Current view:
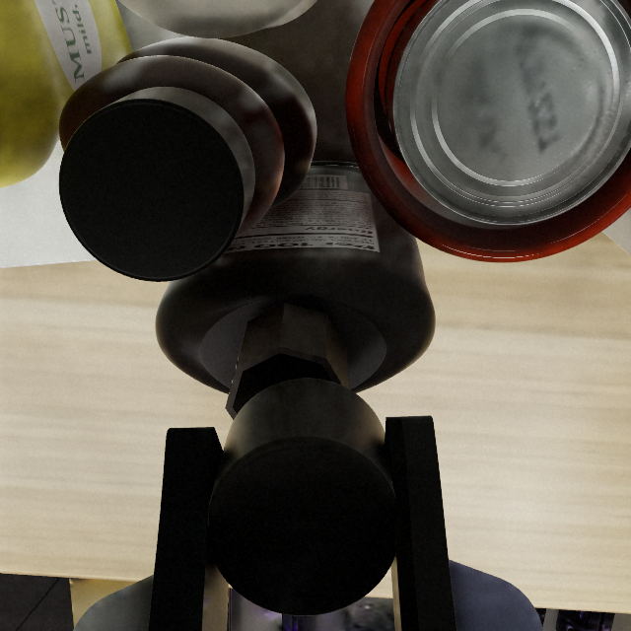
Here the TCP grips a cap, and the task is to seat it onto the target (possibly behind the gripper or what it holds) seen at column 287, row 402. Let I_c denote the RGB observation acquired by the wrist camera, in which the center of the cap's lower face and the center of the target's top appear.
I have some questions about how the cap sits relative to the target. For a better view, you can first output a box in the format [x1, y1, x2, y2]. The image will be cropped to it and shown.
[140, 250, 520, 630]
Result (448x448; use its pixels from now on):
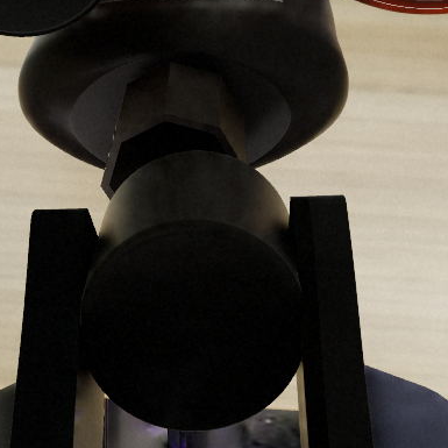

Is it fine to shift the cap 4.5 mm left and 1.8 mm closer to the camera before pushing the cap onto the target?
No. Tilt the cap's tail end 9° farther from the camera, pivoting on its leading end. Then make that move, and slide it straight on.

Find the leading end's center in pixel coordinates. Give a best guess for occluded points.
[196, 243]

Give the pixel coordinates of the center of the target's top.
[174, 179]

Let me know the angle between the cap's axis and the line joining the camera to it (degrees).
24°

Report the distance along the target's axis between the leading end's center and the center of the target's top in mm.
16.4 mm

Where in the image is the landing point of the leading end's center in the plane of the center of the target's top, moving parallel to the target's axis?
[199, 190]

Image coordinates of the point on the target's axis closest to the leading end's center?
[168, 230]

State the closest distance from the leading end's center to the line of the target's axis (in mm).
4.8 mm
